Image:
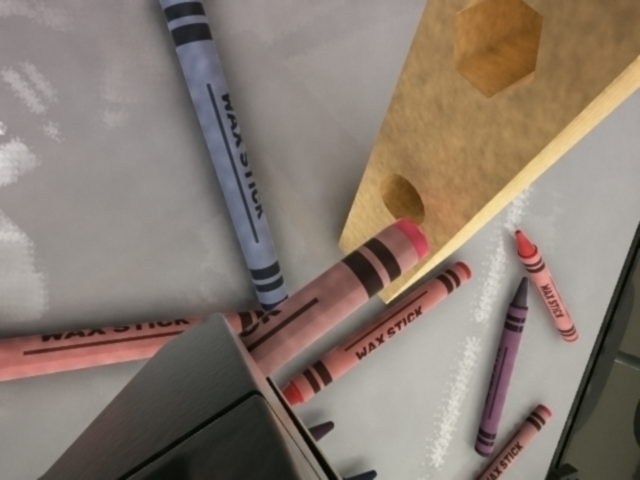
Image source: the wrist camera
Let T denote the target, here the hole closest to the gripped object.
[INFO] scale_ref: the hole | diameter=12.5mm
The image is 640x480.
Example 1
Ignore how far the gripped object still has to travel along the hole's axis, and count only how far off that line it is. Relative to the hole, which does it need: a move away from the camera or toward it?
away
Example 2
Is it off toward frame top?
No
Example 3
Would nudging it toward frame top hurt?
No
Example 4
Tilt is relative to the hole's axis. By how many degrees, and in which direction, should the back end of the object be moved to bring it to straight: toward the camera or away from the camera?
9°, toward the camera
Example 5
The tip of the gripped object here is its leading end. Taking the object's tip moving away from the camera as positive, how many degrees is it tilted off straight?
-9°
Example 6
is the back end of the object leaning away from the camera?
yes
